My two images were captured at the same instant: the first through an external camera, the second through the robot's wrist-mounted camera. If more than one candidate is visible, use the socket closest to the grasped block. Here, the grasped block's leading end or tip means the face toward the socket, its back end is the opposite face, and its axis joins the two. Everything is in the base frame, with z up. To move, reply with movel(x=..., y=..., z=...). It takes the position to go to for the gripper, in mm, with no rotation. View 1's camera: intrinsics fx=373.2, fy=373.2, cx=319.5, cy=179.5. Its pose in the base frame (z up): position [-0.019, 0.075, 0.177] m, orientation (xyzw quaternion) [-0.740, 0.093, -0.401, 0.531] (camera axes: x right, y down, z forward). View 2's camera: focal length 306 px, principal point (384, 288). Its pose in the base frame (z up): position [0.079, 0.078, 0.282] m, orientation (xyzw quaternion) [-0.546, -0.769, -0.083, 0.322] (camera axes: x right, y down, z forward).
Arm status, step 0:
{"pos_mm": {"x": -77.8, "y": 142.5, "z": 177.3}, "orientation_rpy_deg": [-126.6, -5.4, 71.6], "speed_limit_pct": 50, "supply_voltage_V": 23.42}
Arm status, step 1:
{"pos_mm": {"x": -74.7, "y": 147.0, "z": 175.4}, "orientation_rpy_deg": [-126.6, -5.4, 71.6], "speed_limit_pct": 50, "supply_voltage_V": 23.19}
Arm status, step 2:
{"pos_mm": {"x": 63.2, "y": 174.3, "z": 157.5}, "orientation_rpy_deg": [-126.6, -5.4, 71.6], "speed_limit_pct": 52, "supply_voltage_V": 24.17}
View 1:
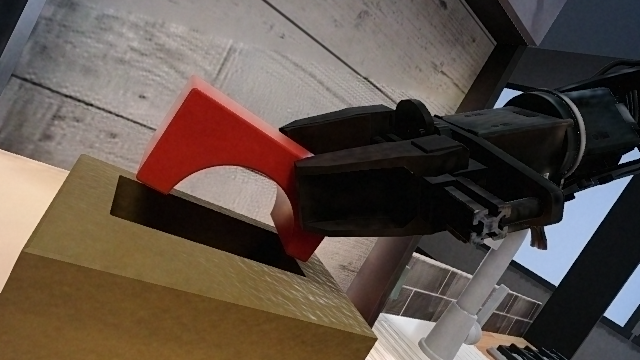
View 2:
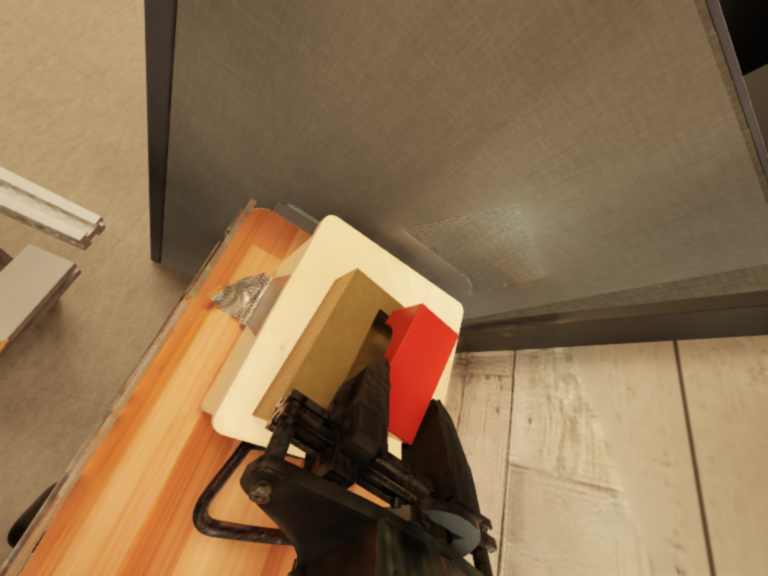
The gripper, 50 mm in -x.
movel(x=13.2, y=174.3, z=157.5)
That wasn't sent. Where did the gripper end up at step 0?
{"x": -77.8, "y": 142.5, "z": 177.3}
